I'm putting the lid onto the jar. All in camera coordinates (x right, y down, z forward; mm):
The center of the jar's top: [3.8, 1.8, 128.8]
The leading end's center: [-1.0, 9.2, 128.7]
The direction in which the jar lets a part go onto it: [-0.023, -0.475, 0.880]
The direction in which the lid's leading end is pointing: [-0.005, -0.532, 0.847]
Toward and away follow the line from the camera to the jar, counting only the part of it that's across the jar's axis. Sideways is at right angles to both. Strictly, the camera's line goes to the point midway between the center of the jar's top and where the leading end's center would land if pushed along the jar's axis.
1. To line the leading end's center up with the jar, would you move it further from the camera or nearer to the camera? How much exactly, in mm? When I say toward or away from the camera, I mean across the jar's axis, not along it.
Nearer, 6.1 mm
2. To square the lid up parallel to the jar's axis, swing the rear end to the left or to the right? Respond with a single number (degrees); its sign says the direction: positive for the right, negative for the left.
1.2
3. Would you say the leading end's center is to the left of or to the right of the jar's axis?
Left
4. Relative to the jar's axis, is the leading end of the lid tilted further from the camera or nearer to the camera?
Nearer
